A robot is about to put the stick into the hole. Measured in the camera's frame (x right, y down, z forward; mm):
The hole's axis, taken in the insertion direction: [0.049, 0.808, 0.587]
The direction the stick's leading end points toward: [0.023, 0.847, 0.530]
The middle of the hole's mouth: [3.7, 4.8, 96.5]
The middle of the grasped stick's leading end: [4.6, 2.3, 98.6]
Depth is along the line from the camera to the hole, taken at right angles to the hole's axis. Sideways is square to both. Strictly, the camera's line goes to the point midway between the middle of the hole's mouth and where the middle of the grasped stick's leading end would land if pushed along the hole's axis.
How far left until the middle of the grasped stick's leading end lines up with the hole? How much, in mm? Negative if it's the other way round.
0.9

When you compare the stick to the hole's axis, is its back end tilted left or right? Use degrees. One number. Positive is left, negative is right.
-1

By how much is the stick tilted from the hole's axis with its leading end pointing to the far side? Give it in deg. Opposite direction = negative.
-4

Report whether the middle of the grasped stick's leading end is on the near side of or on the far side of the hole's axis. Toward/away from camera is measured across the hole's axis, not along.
far side
